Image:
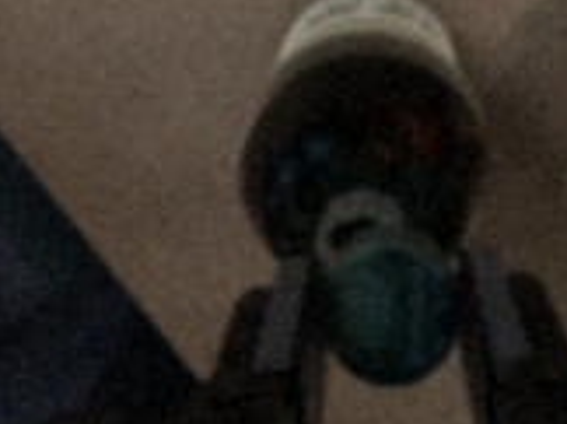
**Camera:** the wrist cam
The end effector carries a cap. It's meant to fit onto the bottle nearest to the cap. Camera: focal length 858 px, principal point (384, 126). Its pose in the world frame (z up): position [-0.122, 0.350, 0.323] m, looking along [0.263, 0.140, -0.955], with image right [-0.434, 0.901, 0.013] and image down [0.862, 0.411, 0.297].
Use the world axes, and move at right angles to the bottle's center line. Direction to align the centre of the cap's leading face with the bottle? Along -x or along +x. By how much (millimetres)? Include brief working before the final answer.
Move right ≈ -5.1 mm, along [-0.44, 0.90, 0.00]
Move to the far side ≈ 3.3 mm, along [0.90, 0.44, 0.00]
x: -5.1 × -0.44 + 3.3 × 0.9 = 5.2 mm
Answer: 5.2 mm +x

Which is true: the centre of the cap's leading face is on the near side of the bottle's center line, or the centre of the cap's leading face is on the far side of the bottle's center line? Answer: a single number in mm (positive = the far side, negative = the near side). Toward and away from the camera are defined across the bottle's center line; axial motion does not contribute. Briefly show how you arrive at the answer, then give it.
Leading end at (390, 289), bottle at (363, 253)
Gap along the axis ≈ 21.7 mm
Pushed straight on, it lands at (388, 238)
Its miss has a component of 14.8 px to the near side
Scale that way ≈ 4.48 px/mm
Offset = 14.8 / 4.48 = 3.3 mm
Answer: -3.3

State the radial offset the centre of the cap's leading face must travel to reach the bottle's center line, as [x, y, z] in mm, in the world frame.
[5.2, -3.2, 0.0]

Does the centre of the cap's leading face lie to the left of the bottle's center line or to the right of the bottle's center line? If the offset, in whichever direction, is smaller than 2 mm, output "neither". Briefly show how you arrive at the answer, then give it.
Leading end at (390, 289), bottle at (363, 253)
Gap along the axis ≈ 21.7 mm
Pushed straight on, it lands at (388, 238)
Its miss has a component of 25.2 px right
Scale that way ≈ 4.89 px/mm
Offset = 25.2 / 4.89 = 5.2 mm
Answer: right

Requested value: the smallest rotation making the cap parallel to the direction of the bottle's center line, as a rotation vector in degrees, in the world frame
[-6, 10, 0]

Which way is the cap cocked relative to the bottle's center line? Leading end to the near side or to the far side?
far side

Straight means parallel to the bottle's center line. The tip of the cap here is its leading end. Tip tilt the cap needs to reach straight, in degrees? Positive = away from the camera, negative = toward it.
-12°

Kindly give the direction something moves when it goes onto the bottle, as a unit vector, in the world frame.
[0.00, 0.00, -1.00]
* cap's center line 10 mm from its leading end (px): (389, 306)
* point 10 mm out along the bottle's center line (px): (362, 276)
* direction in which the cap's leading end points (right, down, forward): [0.01, -0.10, 0.99]
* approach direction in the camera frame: [-0.01, -0.30, 0.95]
